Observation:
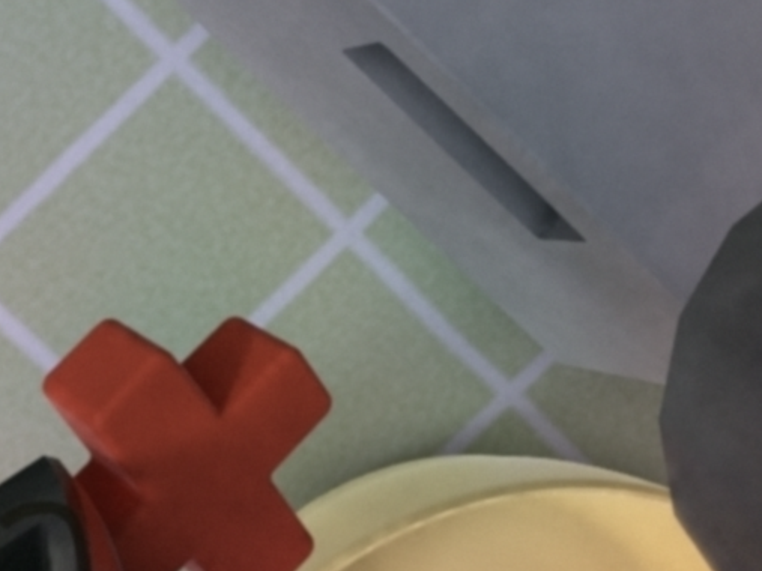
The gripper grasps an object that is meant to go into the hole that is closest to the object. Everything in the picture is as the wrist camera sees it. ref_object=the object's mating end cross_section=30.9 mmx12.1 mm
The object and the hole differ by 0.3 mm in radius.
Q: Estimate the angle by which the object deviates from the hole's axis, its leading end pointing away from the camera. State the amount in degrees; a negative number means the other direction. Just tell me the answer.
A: +4
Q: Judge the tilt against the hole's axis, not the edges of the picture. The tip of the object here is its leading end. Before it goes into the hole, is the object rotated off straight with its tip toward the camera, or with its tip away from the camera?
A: It's rotated with its tip away from the camera.
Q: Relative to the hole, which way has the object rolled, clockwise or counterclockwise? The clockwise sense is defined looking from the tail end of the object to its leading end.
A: clockwise
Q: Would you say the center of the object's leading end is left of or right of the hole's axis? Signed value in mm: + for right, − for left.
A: -0.3
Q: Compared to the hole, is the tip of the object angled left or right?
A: Right.
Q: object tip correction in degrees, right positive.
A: -4
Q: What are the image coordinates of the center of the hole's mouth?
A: (462, 144)
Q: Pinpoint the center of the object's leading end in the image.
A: (286, 354)
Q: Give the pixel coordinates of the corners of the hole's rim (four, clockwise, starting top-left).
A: (339, 50), (381, 41), (590, 242), (536, 239)
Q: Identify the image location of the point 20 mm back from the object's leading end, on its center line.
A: (153, 493)
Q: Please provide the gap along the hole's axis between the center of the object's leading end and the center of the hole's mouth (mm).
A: 29.7 mm
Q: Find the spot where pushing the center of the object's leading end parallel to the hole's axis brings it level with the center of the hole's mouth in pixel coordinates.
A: (459, 144)
